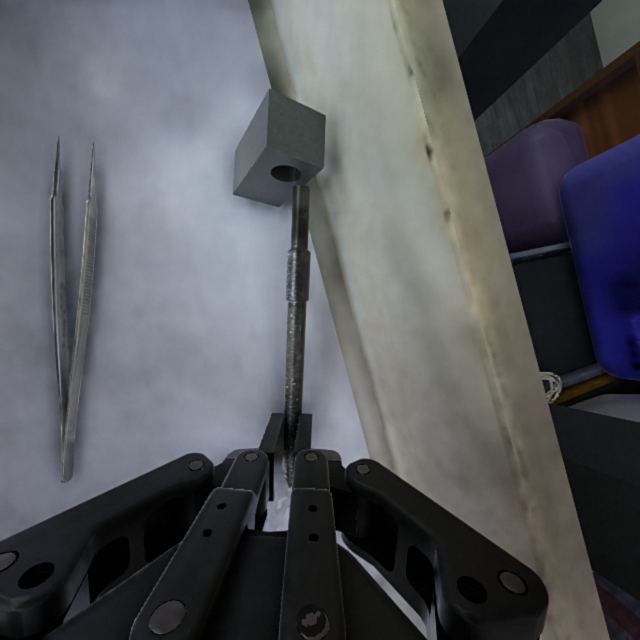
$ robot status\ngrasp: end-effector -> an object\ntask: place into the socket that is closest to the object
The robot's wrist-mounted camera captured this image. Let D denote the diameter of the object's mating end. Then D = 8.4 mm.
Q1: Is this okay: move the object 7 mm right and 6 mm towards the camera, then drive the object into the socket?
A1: No. That move goes the wrong way. Tilt the object's rear end 8° towards the camera, pivoting on its leading end. Shift the object 7 mm left and 6 mm towards the camera. Then guide it straight in.
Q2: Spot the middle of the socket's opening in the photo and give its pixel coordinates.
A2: (286, 173)
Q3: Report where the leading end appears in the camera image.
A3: (301, 187)
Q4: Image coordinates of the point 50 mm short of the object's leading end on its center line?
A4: (297, 293)
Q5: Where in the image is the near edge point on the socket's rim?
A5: (286, 165)
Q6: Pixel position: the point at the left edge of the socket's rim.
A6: (270, 172)
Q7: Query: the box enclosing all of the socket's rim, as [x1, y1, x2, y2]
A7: [270, 165, 301, 181]
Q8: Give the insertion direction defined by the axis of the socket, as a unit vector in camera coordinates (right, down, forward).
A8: [0.03, -1.00, 0.07]
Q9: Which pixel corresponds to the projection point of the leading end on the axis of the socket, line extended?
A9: (285, 180)
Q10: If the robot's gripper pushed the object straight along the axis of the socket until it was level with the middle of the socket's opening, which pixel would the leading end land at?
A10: (301, 182)
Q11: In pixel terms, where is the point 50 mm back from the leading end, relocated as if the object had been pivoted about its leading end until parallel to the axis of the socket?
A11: (297, 291)
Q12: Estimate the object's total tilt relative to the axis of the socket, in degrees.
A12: 8°
